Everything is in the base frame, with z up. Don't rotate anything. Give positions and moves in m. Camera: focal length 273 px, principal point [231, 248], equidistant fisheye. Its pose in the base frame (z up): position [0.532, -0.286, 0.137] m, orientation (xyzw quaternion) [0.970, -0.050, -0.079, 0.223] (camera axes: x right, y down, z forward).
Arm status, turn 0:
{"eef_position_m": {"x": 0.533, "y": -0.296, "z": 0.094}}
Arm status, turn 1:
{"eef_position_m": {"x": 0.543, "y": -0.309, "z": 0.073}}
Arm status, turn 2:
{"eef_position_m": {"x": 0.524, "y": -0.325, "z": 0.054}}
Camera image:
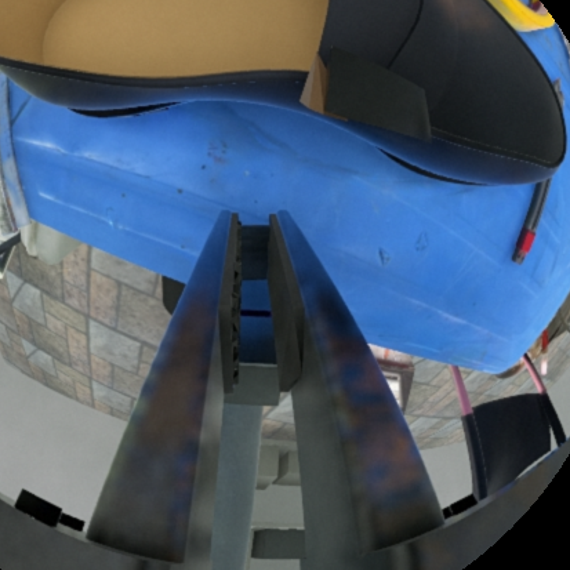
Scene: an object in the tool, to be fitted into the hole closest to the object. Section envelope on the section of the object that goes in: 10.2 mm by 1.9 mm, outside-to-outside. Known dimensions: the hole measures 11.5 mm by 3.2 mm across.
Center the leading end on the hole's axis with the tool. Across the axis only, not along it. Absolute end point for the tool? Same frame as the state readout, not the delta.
{"x": 0.525, "y": -0.325, "z": 0.056}

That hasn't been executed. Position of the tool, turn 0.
{"x": 0.533, "y": -0.296, "z": 0.094}
